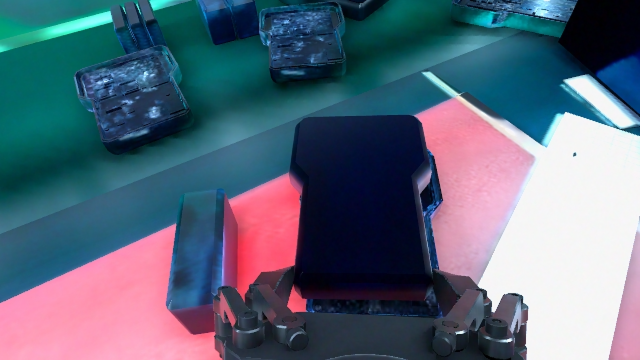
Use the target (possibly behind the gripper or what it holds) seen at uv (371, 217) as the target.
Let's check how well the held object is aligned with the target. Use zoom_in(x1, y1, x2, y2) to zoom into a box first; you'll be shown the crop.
zoom_in(180, 50, 490, 360)
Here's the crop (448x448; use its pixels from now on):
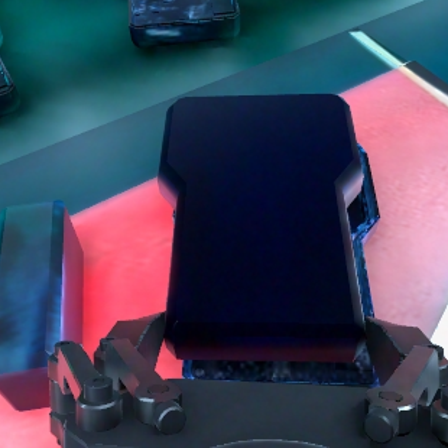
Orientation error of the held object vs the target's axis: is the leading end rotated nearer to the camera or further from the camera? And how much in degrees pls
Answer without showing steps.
0 degrees
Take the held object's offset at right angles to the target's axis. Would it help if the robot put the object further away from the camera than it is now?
No
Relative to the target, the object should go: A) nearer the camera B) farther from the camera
A
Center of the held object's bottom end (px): [259, 220]
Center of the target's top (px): [276, 241]
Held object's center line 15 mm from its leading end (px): [259, 201]
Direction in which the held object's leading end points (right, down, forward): [0.07, 0.65, 0.76]
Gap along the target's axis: 6 mm
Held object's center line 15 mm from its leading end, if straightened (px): [260, 201]
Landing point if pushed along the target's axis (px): [259, 228]
